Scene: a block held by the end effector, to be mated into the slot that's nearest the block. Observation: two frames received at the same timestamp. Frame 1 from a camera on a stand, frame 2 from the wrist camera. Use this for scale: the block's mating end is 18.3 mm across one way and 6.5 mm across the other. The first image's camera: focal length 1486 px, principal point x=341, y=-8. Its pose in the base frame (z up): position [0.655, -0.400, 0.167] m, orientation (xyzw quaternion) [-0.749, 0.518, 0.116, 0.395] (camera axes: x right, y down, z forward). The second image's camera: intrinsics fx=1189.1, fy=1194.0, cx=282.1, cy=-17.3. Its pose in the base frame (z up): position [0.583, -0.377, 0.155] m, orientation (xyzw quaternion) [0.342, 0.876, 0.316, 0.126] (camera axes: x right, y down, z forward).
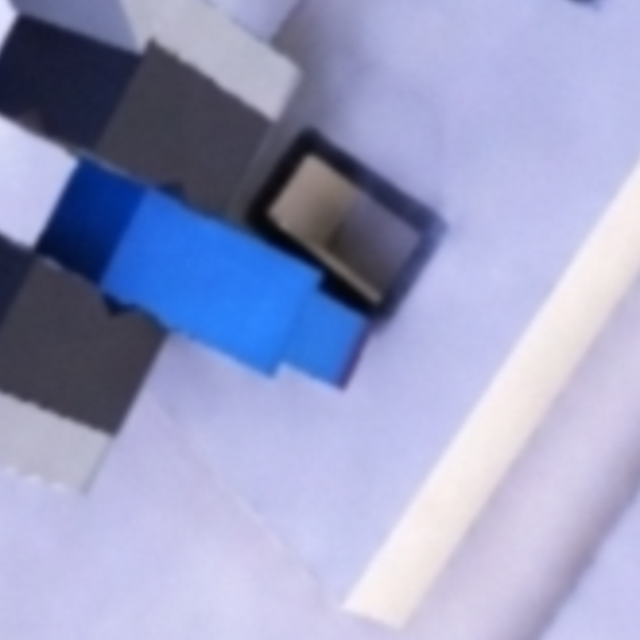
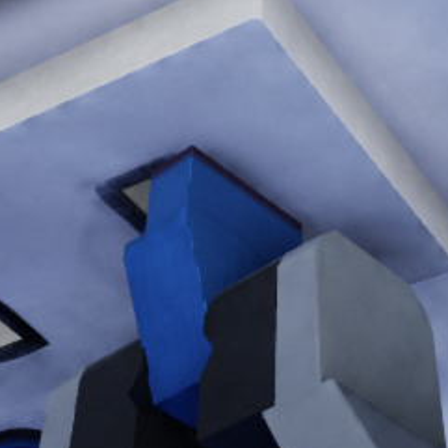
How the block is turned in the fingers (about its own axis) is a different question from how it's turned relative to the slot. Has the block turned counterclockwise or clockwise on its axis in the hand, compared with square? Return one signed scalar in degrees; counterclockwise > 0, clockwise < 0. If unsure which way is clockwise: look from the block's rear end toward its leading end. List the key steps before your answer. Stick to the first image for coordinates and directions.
Across its leading end, its midline runs from x=275, y=356 to x=307, y=290
Square in the fingers, that would run from x=275, y=356 to x=307, y=290
So it's rolled about 0°
Answer: 0

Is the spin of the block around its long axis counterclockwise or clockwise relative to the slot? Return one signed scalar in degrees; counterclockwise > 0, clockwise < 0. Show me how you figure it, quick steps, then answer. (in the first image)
Across its leading end, its midline runs from x=275, y=356 to x=307, y=290
Matched to the slot, that would run from x=271, y=353 to x=311, y=293
So it's rolled about 11° counterclockwise
Answer: 11

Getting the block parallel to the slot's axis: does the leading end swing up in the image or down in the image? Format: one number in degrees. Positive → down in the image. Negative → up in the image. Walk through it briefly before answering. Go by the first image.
Leading end at x=291, y=323
20 mm back along its center line: x=143, y=247
If it were straight, that would be at x=144, y=243
The difference has a component of 4.2 px down in the image
At about 12.44 px/mm, that's 4.2 / 12.44 = 0.3 mm
Its rear end leans asin(0.3 / 20) = 1° that way, so its leading end points up in the image
Answer: 1

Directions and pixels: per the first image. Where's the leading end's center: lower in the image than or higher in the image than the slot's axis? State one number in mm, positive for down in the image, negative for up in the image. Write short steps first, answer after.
Leading end at x=291, y=323, slot at x=339, y=223
Gap along the axis ≈ 4.0 mm
Pushed straight in, it lands at x=317, y=337
Its miss has a component of 109.4 px down in the image
Scale that way ≈ 10.73 px/mm
Offset = 109.4 / 10.73 = 10.2 mm
Answer: 10.2

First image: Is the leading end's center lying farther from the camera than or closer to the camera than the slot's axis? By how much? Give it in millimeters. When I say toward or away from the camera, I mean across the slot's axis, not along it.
4.8 mm closer
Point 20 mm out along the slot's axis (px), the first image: x=206, y=138
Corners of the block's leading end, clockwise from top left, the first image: x=243, y=261, x=376, y=322, x=344, y=392, x=213, y=324
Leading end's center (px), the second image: x=228, y=198
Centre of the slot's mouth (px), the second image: x=189, y=226
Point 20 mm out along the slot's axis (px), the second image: x=177, y=372
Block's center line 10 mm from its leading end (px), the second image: x=225, y=270
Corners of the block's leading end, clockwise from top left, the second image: x=151, y=171, x=192, y=144, x=302, y=224, x=261, y=248
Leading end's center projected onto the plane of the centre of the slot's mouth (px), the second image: x=229, y=172
